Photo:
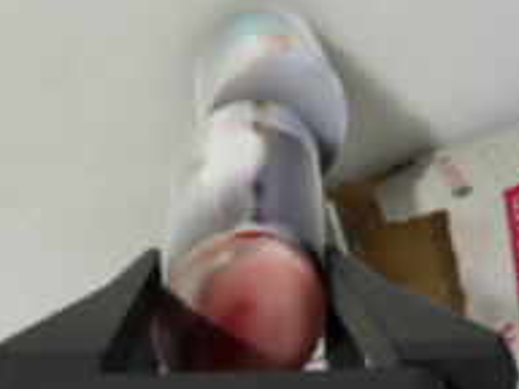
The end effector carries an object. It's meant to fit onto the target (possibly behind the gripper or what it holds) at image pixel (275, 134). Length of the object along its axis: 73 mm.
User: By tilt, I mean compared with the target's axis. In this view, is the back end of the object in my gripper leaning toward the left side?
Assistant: Yes
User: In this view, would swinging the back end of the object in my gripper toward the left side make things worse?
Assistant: Yes
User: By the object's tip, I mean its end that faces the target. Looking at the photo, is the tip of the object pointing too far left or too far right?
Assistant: It's pointing too far right.
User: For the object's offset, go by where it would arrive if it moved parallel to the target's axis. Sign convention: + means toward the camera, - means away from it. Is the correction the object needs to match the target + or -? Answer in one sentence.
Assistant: The correction is +.
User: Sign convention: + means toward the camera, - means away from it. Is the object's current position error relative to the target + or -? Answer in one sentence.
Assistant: The error is -.
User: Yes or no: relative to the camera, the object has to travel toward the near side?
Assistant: Yes
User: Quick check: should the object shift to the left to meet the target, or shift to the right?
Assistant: It should shift to the right.
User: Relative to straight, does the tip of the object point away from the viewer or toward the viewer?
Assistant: away
